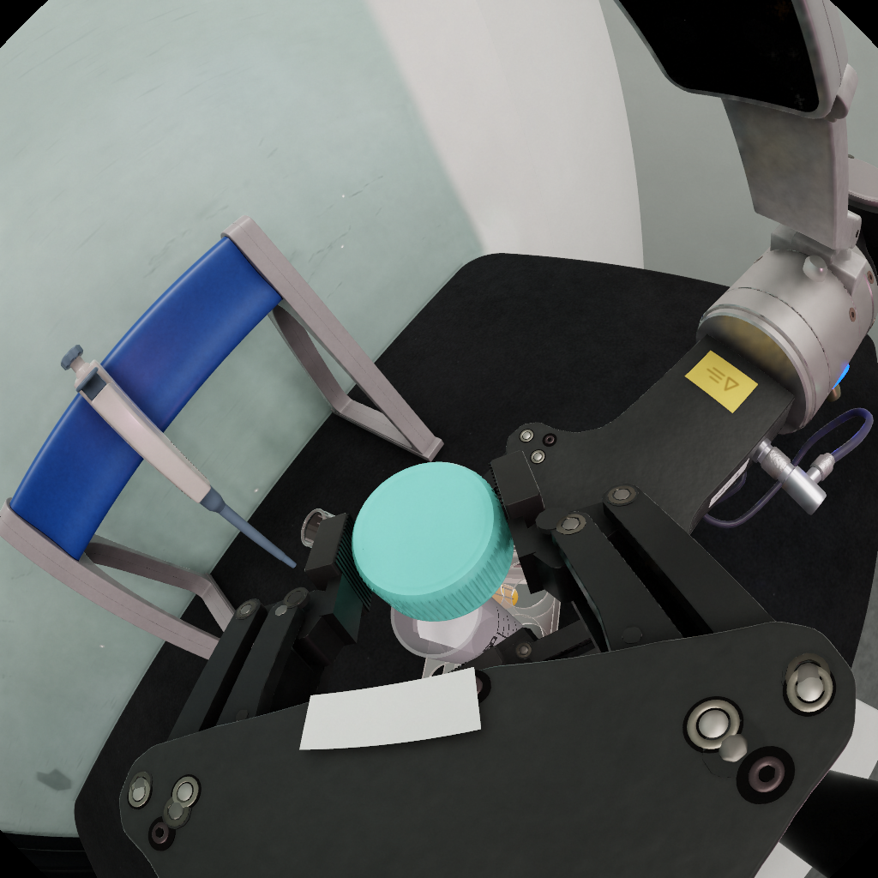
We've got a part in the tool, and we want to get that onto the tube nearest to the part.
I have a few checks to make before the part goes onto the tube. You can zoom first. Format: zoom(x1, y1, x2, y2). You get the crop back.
zoom(310, 370, 650, 710)
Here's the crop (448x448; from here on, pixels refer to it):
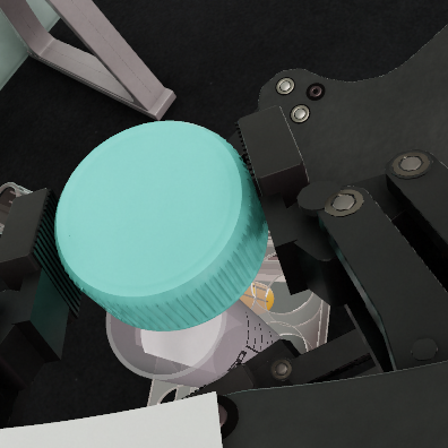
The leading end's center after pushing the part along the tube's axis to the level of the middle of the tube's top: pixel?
(211, 275)
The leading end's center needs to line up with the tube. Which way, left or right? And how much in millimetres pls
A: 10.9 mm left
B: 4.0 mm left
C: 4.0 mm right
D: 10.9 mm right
A
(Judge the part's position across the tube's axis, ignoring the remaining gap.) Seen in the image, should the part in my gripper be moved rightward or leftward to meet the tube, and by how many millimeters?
Leftward, 10.9 mm
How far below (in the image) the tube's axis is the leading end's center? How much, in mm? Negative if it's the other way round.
-8.3
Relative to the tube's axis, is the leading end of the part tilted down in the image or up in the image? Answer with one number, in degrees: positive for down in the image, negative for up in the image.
3.9
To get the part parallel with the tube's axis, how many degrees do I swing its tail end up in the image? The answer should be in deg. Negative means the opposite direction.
-3.9
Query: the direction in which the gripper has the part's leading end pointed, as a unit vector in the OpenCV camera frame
[0.31, 0.62, 0.72]
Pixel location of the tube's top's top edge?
(164, 256)
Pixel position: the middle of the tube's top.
(163, 316)
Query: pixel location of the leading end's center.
(171, 238)
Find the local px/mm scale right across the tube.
4.4
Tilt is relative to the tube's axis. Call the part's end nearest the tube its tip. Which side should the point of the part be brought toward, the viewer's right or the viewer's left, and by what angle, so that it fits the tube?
The viewer's right, 2.1°
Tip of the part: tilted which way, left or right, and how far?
2.1° to the left
